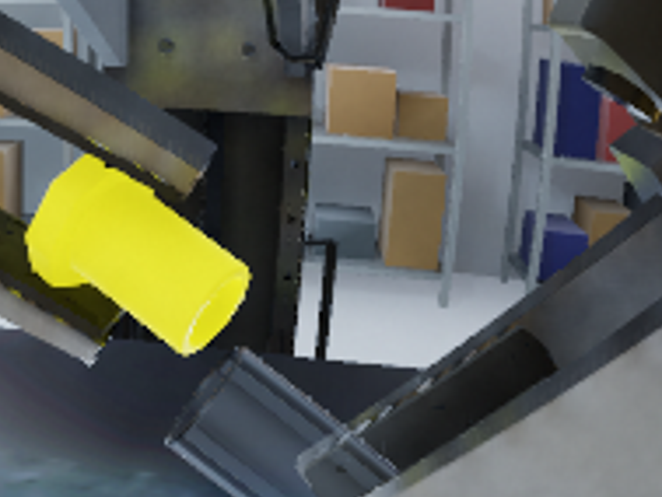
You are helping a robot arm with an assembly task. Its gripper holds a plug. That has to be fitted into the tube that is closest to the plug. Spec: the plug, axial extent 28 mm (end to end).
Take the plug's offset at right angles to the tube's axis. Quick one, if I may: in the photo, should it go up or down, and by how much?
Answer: Down, 10.9 mm
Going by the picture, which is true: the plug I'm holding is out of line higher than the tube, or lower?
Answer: higher
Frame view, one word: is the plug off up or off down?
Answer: up
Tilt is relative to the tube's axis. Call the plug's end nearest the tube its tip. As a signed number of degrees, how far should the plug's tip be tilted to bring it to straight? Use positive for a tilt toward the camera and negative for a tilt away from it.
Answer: -22°
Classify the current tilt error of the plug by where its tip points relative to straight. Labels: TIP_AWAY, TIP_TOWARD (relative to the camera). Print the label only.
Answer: TIP_TOWARD
